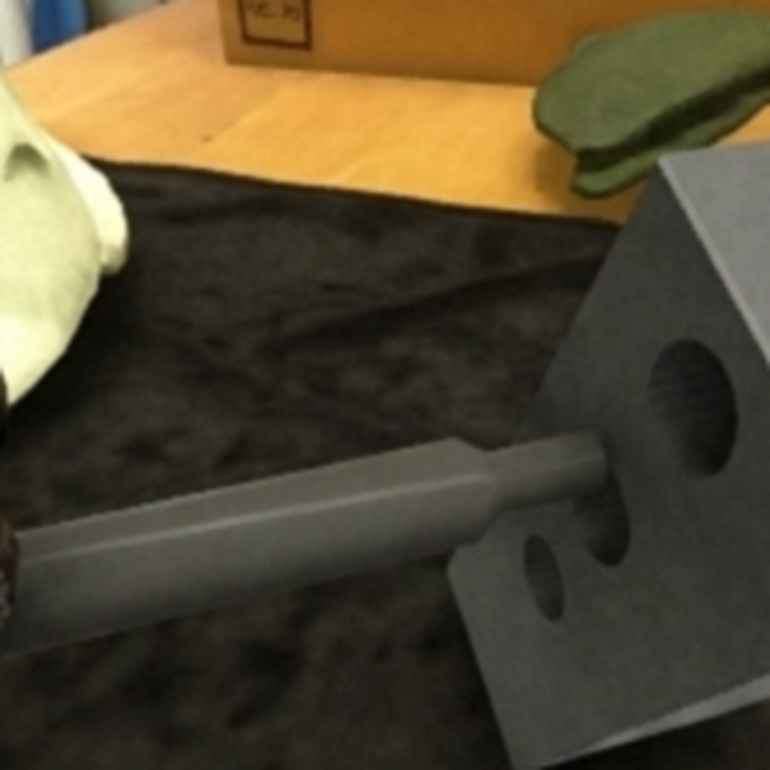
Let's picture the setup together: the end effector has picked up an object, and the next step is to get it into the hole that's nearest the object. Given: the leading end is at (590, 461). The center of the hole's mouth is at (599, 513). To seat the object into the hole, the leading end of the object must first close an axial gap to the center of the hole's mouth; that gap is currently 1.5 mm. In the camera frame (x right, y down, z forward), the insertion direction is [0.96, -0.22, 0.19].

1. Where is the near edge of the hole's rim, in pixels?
(627, 509)
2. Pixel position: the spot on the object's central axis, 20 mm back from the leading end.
(392, 507)
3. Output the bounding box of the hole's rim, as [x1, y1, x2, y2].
[572, 459, 629, 567]
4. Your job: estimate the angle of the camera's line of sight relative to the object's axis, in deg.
63.3
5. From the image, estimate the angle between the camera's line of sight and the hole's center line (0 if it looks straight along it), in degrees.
62.6
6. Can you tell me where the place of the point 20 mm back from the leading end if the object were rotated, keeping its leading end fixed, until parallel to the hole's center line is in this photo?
(392, 505)
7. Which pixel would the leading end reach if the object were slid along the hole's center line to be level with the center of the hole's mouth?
(605, 458)
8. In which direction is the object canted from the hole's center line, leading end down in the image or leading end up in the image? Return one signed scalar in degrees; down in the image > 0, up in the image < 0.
-0.5
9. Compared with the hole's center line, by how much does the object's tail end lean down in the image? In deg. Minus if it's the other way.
0.5
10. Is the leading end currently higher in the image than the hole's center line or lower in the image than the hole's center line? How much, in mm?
5.1 mm higher
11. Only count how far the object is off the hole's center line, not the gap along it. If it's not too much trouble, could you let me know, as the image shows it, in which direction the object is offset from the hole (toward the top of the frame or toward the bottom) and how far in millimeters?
Toward the top of the frame, 5.1 mm
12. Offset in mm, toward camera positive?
3.5 mm
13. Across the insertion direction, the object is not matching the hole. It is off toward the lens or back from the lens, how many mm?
Toward the lens, 3.5 mm.
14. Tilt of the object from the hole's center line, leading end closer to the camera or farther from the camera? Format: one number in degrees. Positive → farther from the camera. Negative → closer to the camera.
-0.9
